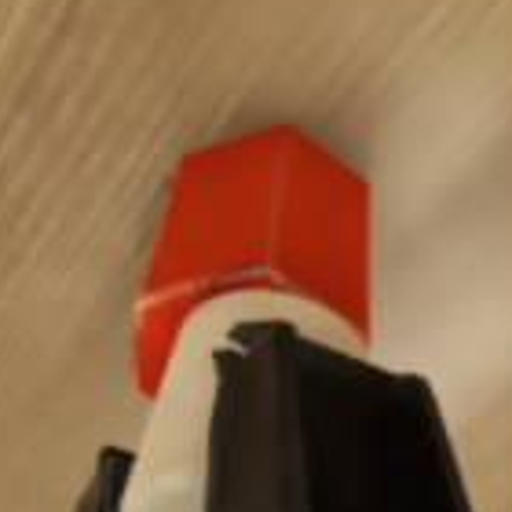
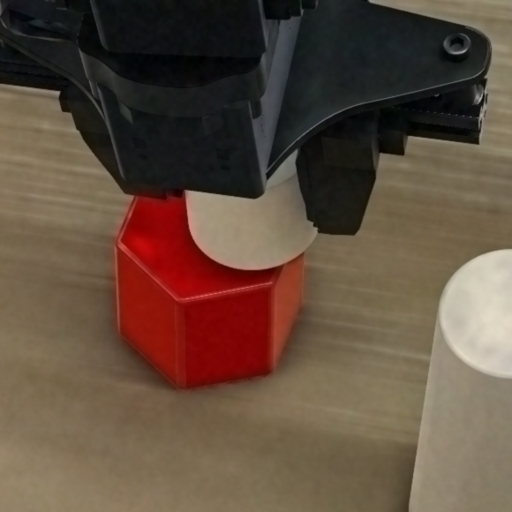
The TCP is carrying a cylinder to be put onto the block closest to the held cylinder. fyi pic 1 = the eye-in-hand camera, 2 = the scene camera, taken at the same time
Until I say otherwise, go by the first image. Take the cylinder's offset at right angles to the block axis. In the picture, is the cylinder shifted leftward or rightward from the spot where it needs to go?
It's shifted rightward.
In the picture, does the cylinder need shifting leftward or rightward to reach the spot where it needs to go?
It needs shifting leftward.
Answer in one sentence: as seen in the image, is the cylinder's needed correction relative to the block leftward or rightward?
Its needed correction is leftward.
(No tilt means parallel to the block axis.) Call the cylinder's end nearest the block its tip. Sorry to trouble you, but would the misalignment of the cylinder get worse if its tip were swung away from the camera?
No
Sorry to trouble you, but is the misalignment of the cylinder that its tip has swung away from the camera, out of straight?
No
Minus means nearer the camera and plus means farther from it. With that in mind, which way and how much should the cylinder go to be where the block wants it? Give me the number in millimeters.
+9.1 mm
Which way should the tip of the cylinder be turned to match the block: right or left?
Left
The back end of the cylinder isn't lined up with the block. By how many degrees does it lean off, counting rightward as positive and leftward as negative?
-5°
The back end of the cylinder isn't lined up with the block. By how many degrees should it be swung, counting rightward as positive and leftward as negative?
+5°
